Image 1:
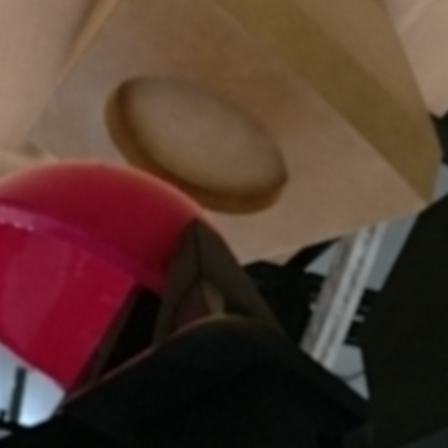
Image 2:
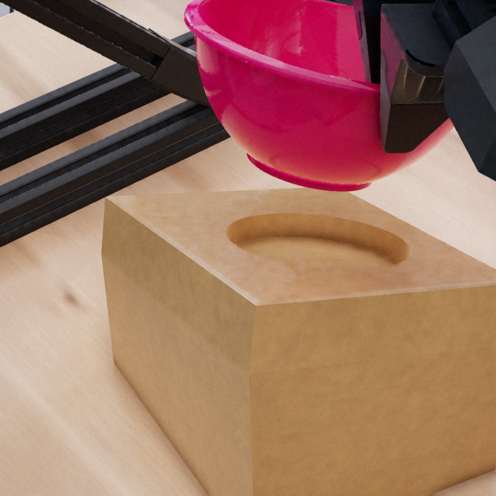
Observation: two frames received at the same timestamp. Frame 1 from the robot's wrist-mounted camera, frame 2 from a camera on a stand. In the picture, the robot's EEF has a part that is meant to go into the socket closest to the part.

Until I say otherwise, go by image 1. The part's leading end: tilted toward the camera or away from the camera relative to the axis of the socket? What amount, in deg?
Away, 8.5°
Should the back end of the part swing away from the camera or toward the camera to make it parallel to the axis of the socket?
Away
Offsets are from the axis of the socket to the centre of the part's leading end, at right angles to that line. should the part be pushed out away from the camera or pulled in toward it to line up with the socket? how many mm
pulled in toward the camera, 10 mm
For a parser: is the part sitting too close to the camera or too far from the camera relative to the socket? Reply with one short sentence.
It is too far from the camera.
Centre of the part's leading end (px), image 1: x=148, y=219
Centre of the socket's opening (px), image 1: x=191, y=151
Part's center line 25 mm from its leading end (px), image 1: x=116, y=274
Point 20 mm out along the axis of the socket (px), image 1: x=167, y=194
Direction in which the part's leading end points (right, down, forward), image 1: [0.41, -0.75, 0.52]
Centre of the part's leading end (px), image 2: x=310, y=165
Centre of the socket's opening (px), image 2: x=318, y=240
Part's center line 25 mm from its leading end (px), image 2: x=324, y=105
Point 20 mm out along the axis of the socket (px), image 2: x=323, y=190
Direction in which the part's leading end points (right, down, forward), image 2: [-0.20, 0.90, 0.39]
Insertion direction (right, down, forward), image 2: [-0.09, 0.95, 0.30]
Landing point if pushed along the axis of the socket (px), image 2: x=302, y=232
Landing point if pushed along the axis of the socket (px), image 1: x=181, y=162
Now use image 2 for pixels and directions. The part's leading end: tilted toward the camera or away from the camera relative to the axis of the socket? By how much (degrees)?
Away, 5.5°
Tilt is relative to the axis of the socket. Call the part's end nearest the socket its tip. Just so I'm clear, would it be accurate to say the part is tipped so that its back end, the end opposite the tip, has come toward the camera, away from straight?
Yes
